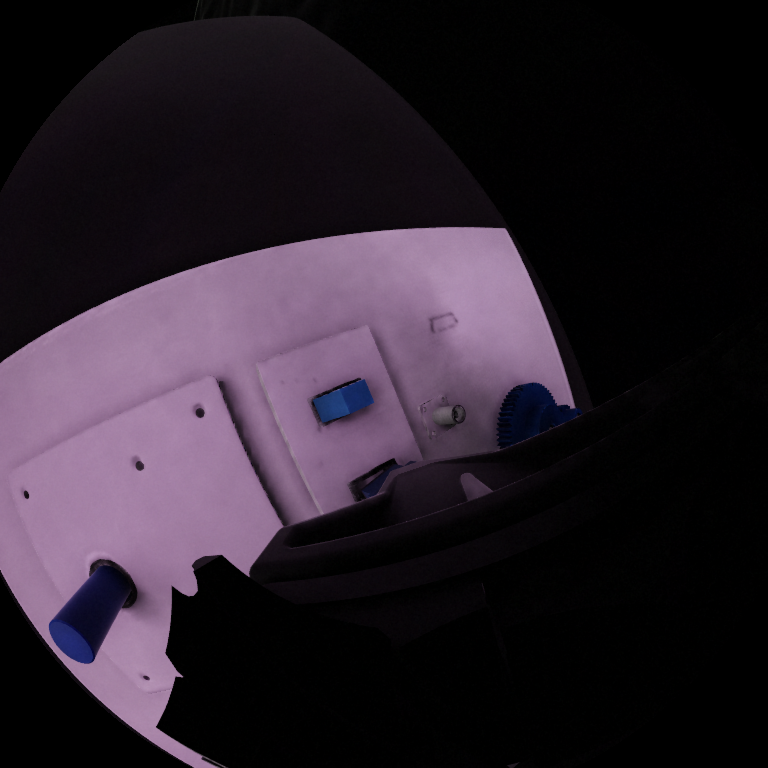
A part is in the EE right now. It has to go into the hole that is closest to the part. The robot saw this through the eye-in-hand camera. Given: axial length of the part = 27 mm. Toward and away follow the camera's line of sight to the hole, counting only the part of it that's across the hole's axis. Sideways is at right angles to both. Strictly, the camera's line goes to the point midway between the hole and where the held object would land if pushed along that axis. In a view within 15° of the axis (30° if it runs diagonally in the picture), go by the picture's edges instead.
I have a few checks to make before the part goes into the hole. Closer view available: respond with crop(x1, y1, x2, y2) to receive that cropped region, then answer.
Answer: crop(340, 430, 440, 530)
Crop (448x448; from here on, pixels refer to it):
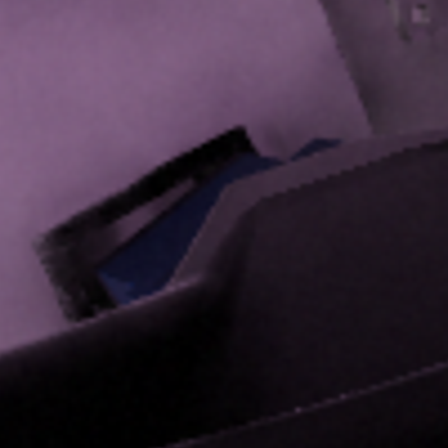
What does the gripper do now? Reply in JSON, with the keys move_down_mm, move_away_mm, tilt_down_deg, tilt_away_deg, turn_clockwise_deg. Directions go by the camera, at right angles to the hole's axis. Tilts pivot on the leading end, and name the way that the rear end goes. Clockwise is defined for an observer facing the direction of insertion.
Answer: {"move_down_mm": 0.5, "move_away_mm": -0.1, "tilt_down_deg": 0, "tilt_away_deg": -2, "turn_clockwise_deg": 0}
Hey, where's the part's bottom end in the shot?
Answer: (191, 248)
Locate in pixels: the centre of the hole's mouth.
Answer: (172, 248)
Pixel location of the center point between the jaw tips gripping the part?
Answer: (331, 240)
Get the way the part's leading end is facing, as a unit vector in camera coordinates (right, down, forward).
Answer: [-0.49, 0.14, 0.86]
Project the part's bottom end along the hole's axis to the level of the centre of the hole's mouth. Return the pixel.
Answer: (175, 242)
